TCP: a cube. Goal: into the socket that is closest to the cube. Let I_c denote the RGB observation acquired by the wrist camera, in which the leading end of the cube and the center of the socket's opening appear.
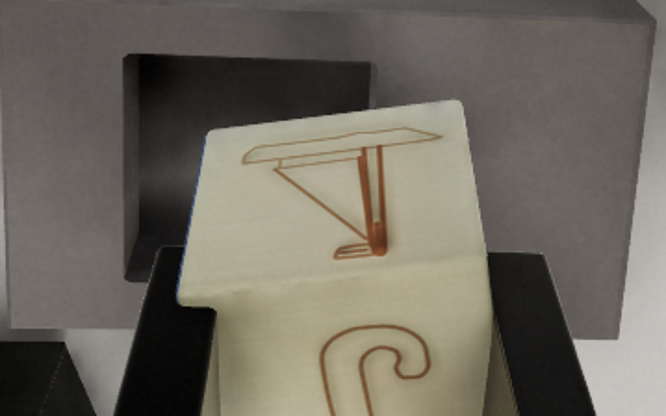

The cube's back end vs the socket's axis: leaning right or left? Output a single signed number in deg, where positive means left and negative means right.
1
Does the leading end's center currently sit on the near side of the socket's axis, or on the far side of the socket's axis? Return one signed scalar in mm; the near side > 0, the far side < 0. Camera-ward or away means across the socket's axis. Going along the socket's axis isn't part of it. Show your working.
Leading end at (350, 215), socket at (248, 174)
Gap along the axis ≈ 14.1 mm
Pushed straight in, it lands at (347, 171)
Its miss has a component of 5.8 px to the near side
Scale that way ≈ 7.14 px/mm
Offset = 5.8 / 7.14 = 0.8 mm
Answer: 0.8
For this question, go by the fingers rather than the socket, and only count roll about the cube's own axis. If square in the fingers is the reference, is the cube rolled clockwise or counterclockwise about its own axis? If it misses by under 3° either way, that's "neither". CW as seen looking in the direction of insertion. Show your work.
Across its leading end, its midline runs from (228, 230) to (473, 200)
Square in the fingers, that would run from (226, 211) to (473, 218)
So it's rolled about 10° counterclockwise
Answer: Counterclockwise
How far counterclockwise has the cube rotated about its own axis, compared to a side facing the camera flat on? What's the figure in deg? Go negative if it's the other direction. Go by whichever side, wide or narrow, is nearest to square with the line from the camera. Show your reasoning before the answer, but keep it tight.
Across its leading end, its midline runs from (228, 230) to (473, 200)
Square to the camera, that would run from (226, 216) to (473, 214)
So it's rolled about 8° counterclockwise
Answer: 8
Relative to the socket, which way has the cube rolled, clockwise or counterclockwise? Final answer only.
Counterclockwise
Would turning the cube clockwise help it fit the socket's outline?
Yes.
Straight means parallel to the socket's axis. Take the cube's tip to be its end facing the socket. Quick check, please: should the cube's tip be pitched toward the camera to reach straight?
No
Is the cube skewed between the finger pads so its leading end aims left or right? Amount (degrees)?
Right, 1°
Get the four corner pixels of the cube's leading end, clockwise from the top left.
(204, 127), (461, 95), (484, 295), (250, 323)
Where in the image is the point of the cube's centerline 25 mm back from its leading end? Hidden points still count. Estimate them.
(351, 360)
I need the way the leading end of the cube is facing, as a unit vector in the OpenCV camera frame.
[-0.03, -0.47, 0.88]
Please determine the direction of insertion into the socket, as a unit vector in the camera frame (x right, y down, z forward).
[-0.06, -0.28, 0.96]
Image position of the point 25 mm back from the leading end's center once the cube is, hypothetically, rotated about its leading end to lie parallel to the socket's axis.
(357, 317)
